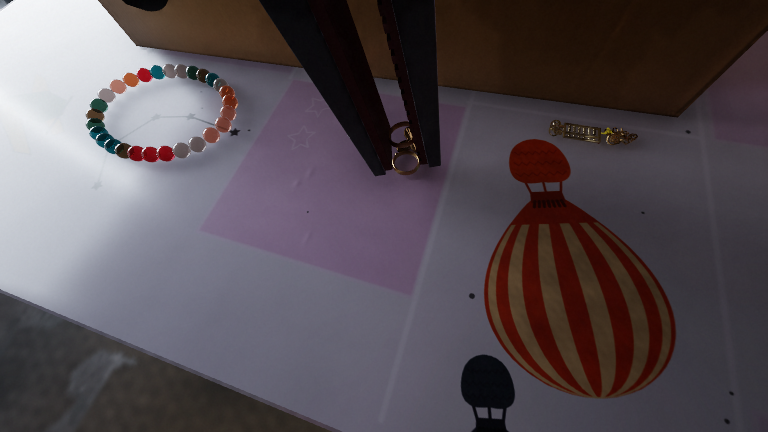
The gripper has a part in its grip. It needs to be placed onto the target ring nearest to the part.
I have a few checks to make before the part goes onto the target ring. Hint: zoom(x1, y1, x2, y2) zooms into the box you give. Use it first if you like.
zoom(350, 90, 450, 190)
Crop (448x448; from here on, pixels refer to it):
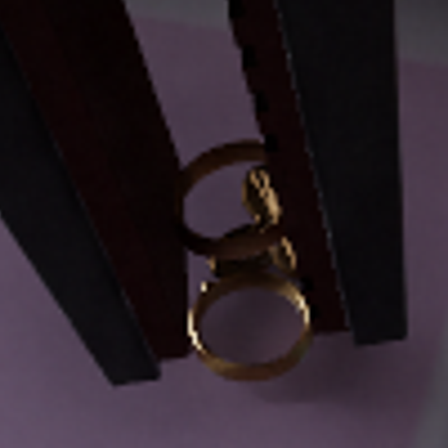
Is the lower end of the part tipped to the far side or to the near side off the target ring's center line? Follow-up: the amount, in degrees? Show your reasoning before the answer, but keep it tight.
If it were straight, the part would be seen about 41° from end-on
It's seen about 45° from end-on
Its rear end leans 45 - 41 = 4° to the far side, so its lower end points to the near side
Answer: Near side, 4 degrees
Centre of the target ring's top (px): (247, 317)
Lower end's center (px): (243, 207)
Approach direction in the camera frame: [0.10, 0.45, 0.89]
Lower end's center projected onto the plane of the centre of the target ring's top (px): (249, 316)
